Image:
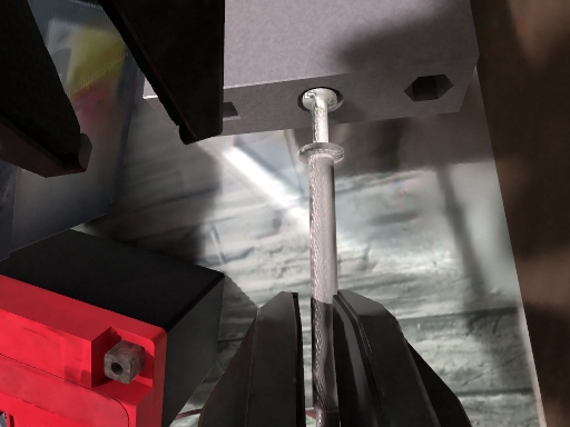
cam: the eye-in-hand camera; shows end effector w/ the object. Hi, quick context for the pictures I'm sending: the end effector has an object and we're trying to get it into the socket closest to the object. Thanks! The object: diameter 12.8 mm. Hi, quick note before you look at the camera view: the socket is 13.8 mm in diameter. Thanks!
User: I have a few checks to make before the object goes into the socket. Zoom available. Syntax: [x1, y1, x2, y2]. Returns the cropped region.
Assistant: [210, 50, 420, 260]
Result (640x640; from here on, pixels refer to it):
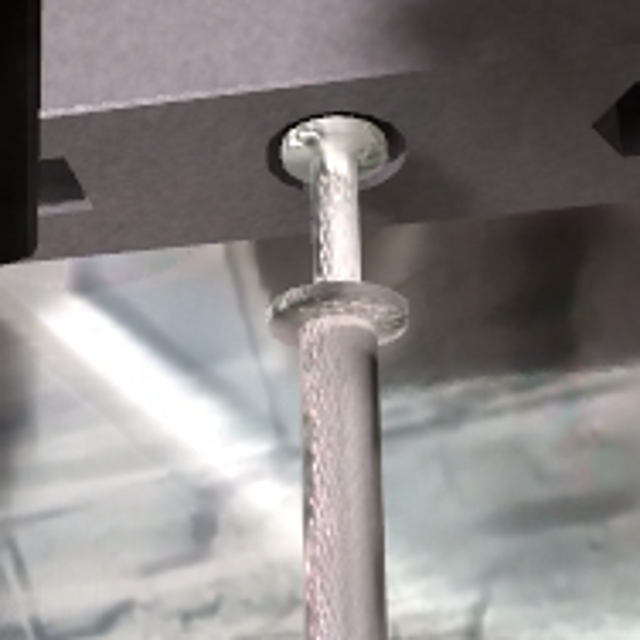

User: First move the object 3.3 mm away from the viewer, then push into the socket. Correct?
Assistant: Not yet. Swing the object's rear end 4 degrees toward the viewer, pivoting on its leading end. Then make that move, and push it straight in.
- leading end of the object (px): (333,145)
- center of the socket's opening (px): (335,155)
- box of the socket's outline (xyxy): [265, 112, 406, 193]
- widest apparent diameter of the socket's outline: 141 px
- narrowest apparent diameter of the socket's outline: 81 px
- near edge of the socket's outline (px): (334,111)
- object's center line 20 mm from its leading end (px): (338,338)
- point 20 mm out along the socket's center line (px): (341,337)
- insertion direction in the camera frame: [0.00, -0.95, 0.32]
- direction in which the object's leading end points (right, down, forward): [0.00, -0.96, 0.26]
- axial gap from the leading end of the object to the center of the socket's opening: 1.1 mm
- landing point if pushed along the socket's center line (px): (333,135)
